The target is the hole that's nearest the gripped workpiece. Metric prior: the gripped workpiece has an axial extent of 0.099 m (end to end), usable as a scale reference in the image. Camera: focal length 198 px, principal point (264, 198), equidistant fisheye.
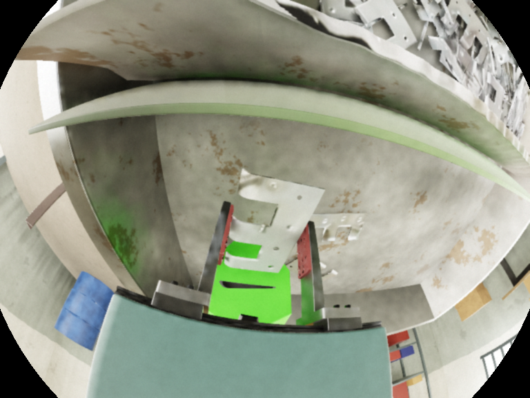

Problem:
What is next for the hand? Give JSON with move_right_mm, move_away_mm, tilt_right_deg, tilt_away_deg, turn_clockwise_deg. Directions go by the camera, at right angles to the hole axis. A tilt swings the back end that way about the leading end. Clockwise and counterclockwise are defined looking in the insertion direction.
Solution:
{"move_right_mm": -2.4, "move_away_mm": -2.2, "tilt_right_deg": -8, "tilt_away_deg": 2, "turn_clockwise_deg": 0}
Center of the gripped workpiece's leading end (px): (251, 269)
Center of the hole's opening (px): (247, 287)
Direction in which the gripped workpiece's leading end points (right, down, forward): [-0.25, 0.76, 0.60]
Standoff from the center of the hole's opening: 32 mm
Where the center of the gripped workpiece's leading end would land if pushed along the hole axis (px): (249, 285)
